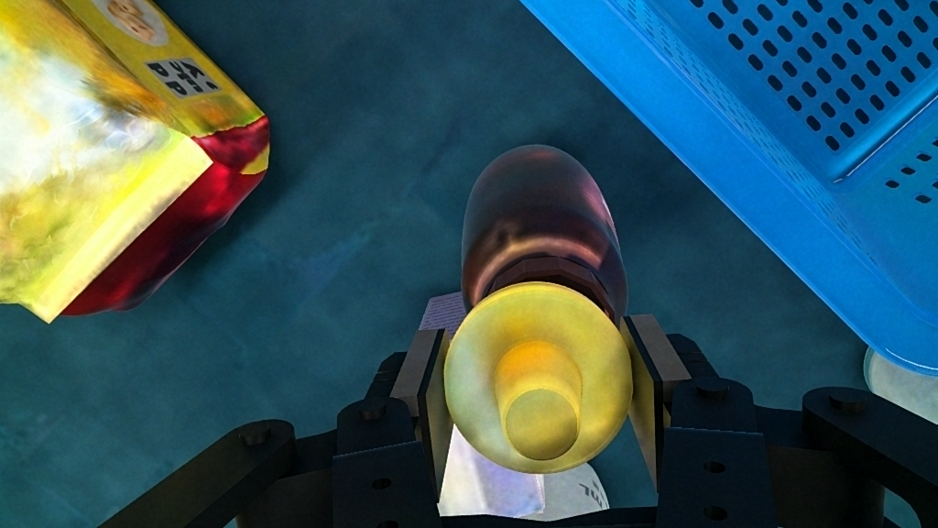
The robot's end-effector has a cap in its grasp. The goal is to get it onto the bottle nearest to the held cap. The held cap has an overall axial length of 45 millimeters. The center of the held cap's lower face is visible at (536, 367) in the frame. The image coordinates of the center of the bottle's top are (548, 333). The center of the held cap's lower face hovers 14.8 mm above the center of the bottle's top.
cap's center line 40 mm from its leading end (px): (540, 416)
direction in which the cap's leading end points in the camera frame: [0.08, -0.06, 1.00]
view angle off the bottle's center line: 23 degrees
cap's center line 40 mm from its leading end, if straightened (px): (540, 469)
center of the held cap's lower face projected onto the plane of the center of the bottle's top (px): (535, 341)
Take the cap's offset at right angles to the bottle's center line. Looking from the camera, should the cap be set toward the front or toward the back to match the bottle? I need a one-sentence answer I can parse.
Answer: It should be set toward the front.
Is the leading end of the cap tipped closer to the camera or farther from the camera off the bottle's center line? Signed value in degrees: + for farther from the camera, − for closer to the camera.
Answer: 14
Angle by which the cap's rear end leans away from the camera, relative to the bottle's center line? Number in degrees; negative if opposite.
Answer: -14
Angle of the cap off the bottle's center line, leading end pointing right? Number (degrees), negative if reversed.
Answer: -1
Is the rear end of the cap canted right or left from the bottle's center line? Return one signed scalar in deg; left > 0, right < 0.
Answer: -1
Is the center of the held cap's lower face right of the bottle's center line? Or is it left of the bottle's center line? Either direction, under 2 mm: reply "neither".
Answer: left
